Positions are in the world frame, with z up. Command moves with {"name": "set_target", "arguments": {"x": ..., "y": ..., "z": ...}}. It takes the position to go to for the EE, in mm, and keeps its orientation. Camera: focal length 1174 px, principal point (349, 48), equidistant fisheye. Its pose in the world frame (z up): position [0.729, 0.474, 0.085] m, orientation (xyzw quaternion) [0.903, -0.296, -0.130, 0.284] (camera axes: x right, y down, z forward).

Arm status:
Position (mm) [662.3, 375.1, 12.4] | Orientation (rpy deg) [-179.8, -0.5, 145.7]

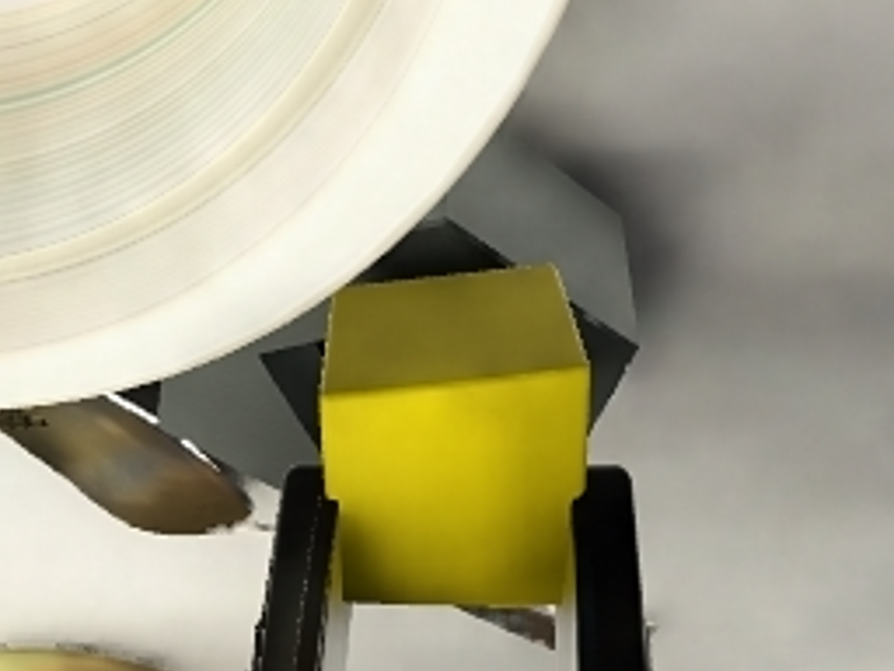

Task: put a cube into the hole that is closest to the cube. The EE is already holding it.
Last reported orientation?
[-179.8, -0.5, 145.7]
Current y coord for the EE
375.1
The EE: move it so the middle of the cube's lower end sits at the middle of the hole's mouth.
{"name": "set_target", "arguments": {"x": 644.7, "y": 365.2, "z": 1.9}}
